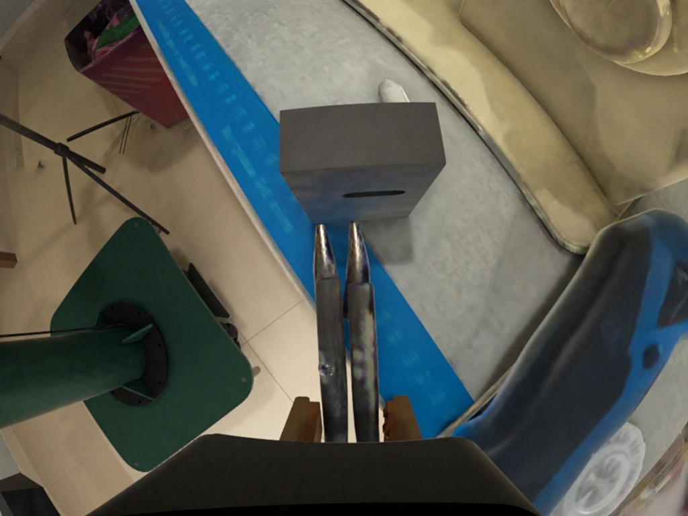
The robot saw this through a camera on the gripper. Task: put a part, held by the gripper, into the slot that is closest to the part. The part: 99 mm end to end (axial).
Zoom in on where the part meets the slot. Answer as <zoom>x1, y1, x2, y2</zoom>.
<zoom>220, 160, 470, 410</zoom>
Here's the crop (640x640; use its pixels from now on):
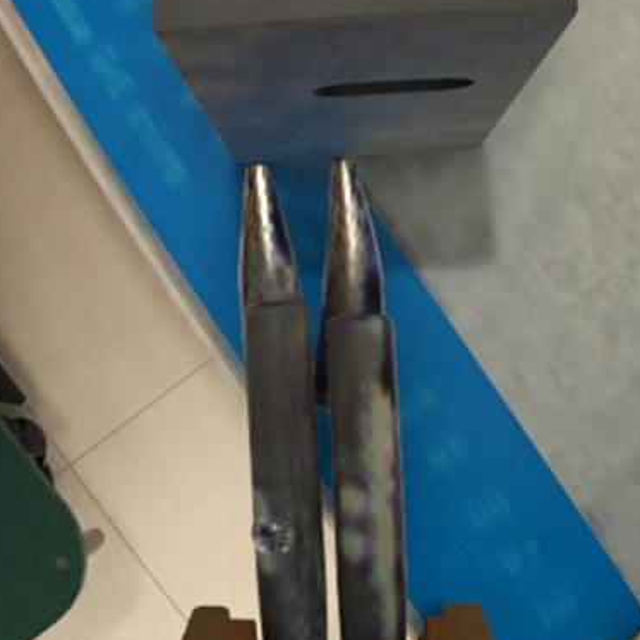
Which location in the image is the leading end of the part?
(300, 161)
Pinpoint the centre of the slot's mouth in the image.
(394, 87)
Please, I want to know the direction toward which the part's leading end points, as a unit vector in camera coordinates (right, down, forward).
[-0.06, -0.99, 0.09]
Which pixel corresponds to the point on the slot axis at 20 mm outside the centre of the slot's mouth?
(408, 266)
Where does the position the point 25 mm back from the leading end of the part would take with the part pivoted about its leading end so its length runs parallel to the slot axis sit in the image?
(313, 379)
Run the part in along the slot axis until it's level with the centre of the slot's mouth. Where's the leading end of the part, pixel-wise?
(297, 104)
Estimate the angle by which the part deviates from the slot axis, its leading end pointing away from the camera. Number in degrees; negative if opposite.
0
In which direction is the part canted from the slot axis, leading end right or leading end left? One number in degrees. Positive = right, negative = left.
0
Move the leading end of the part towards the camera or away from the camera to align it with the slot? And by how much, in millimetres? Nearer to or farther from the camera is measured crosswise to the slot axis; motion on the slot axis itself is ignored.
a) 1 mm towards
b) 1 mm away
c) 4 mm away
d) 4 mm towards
d
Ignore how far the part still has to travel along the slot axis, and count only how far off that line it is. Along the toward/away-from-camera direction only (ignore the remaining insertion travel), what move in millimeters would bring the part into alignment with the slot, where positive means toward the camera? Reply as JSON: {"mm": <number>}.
{"mm": 4}
